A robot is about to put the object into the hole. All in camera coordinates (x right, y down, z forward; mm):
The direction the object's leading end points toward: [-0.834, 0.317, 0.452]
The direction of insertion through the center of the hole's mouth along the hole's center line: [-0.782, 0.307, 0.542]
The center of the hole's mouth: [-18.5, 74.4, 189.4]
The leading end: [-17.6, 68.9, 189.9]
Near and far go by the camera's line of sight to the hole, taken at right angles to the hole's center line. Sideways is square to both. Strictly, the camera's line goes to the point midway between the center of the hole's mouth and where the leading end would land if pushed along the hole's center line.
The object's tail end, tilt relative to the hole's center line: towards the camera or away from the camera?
away
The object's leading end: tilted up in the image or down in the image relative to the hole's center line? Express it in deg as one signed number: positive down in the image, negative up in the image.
2
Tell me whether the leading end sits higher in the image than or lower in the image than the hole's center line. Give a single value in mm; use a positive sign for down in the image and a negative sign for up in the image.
-5.2
